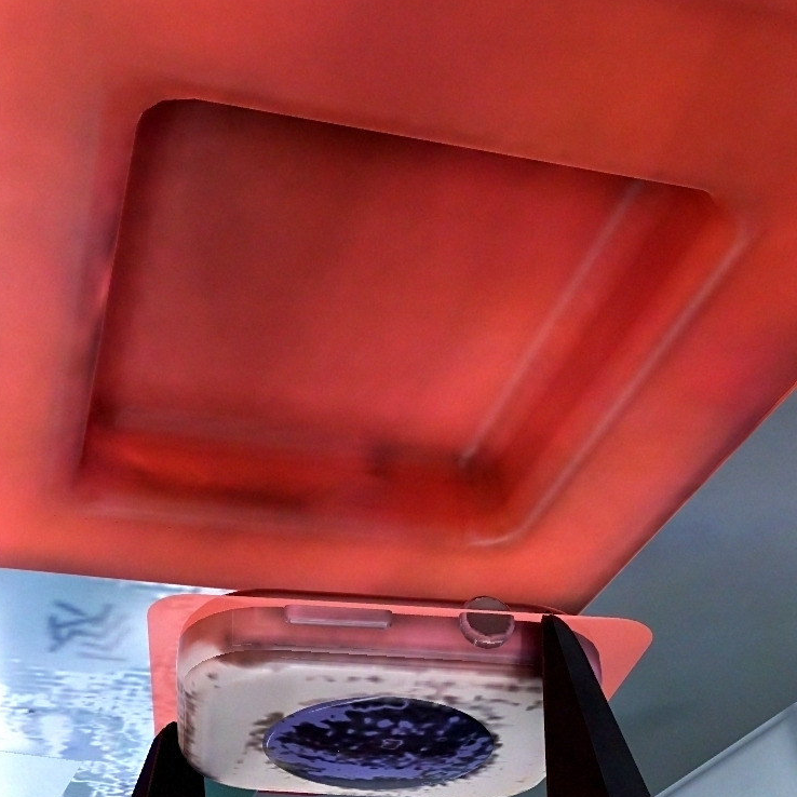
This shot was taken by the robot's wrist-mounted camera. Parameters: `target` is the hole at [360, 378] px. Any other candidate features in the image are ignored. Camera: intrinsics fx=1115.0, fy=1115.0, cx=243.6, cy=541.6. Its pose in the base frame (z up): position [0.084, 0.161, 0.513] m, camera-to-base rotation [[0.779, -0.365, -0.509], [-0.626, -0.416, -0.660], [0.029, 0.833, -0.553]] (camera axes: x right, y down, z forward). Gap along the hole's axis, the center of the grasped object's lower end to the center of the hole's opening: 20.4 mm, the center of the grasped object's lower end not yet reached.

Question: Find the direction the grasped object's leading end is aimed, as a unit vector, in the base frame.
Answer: [0.06, -0.04, -1.00]
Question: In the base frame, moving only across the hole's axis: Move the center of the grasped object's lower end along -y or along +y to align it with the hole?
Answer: +y
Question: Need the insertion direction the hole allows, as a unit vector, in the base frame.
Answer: [0.00, 0.00, -1.00]
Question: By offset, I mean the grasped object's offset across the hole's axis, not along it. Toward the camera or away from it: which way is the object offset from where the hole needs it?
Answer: Away
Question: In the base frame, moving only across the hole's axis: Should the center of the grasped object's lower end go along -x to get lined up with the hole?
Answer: No
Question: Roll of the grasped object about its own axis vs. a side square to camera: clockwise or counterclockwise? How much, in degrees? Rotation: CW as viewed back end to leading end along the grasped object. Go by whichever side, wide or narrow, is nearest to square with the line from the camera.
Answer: 8.6° clockwise
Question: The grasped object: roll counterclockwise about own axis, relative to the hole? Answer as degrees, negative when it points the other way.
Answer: 10.5
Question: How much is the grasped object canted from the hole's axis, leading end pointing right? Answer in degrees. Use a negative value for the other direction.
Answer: 4.1
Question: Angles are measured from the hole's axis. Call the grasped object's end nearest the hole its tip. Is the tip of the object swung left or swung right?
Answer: It's swung right.
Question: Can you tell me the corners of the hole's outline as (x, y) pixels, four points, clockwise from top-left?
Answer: [126, 86], [768, 203], [501, 553], [60, 507]
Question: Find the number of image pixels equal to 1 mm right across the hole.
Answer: 9.4
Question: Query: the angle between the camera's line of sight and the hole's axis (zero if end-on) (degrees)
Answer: 48.6
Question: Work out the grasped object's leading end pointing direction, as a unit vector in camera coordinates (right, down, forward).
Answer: [0.04, -0.84, 0.55]
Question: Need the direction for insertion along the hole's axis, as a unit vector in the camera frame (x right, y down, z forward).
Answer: [-0.03, -0.83, 0.55]
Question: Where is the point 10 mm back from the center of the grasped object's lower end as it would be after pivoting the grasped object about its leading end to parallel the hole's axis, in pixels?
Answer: [383, 748]
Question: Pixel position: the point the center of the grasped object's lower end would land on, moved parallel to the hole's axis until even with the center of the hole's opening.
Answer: [359, 525]
